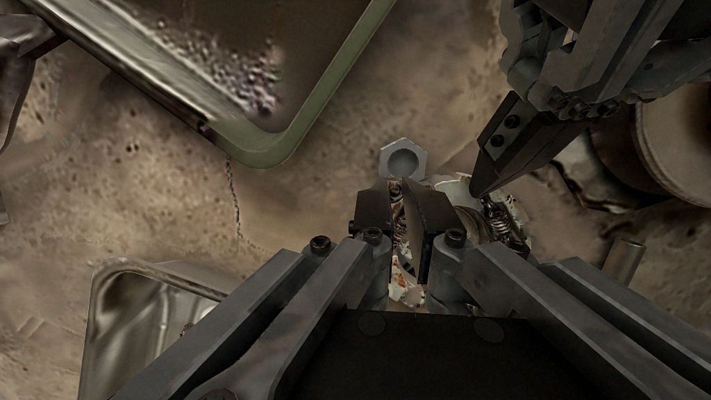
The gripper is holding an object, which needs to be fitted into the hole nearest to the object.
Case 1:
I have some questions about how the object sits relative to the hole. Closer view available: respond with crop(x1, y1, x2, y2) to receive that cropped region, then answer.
crop(330, 120, 460, 250)
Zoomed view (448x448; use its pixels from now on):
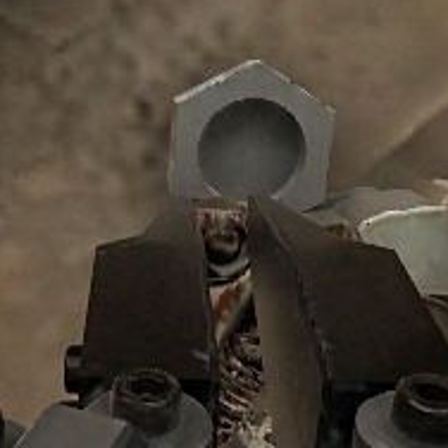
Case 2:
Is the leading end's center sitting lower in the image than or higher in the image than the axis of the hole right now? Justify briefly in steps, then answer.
Leading end at (211,241), hole at (251,153)
Gap along the axis ≈ 19.2 mm
Pushed straight in, it lands at (203,220)
Its miss has a component of 67.7 px down in the image
Scale that way ≈ 5.69 px/mm
Offset = 67.7 / 5.69 = 11.9 mm
Final answer: lower
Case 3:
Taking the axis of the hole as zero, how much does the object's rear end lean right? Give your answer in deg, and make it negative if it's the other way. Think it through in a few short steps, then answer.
Leading end at (211,241)
10 mm back along its center line: (222,246)
If it were straight, that would be at (216,254)
The difference has a component of 5.2 px right
At about 6.91 px/mm, that's 5.2 / 6.91 = 0.8 mm
Its rear end leans asin(0.8 / 10) = 5° that way, so its leading end points left
Final answer: 5
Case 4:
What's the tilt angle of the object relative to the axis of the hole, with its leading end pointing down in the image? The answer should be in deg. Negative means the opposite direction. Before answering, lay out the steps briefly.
Leading end at (211,241)
10 mm back along its center line: (222,246)
If it were straight, that would be at (216,254)
The difference has a component of 7.8 px up in the image
At about 6.76 px/mm, that's 7.8 / 6.76 = 1.2 mm
Its rear end leans asin(1.2 / 10) = 7° that way, so its leading end points down in the image
Final answer: 7
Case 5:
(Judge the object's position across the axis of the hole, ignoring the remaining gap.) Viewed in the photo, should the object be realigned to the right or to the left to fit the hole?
Right
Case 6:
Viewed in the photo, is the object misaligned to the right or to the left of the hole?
Left
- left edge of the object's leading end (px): (165,241)
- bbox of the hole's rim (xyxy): [197, 98, 306, 206]
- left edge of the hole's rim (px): (197,152)
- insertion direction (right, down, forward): [0.06, -0.23, 0.97]
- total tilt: 8°
